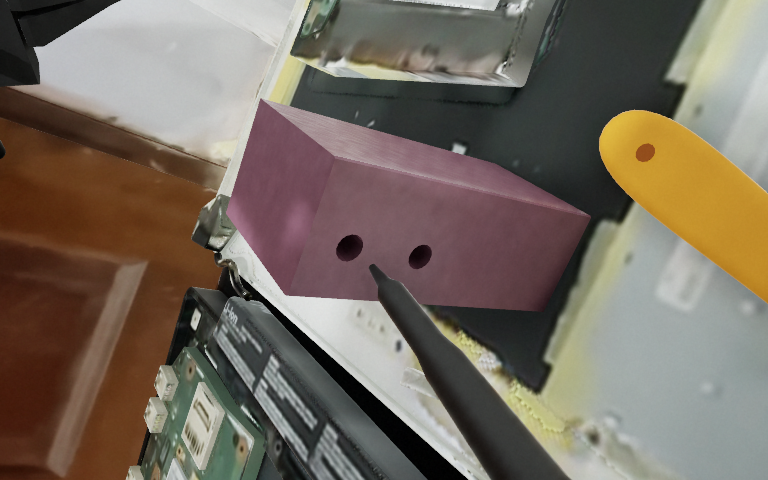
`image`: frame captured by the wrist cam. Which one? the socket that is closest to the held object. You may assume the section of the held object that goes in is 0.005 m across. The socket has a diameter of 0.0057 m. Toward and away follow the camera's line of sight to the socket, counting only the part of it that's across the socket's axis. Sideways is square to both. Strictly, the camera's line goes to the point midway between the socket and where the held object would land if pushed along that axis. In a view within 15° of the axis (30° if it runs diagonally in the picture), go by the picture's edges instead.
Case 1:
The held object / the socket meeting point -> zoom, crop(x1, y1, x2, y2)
crop(290, 150, 520, 380)
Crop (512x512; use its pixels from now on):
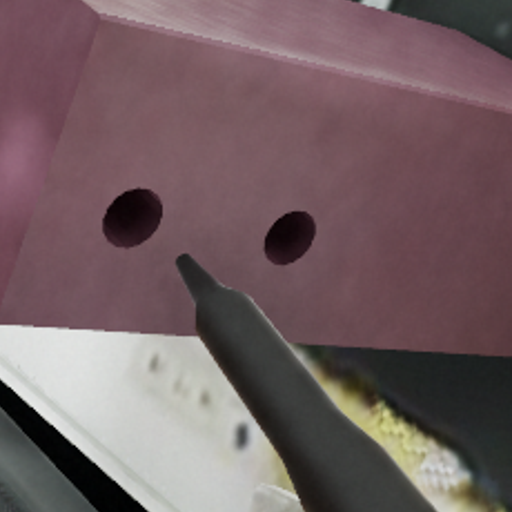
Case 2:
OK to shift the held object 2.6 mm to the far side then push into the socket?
Not yet. Tilt the held object's tail end 6.4° right and 3.7° to the near side, pivoting on its leading end. Then make that move, and push it straight in.
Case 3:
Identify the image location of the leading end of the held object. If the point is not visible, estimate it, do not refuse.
(182, 260)
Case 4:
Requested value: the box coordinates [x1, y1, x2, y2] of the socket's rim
[102, 188, 162, 248]
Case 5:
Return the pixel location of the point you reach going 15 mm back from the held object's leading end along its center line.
(276, 387)
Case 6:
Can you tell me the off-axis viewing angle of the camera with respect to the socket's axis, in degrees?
40.1°
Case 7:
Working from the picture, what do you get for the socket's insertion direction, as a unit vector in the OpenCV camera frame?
[-0.50, -0.45, 0.74]
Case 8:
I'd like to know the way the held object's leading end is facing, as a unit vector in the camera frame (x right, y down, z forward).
[-0.45, -0.56, 0.70]
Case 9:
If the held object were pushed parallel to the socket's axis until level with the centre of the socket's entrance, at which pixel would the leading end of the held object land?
(119, 197)
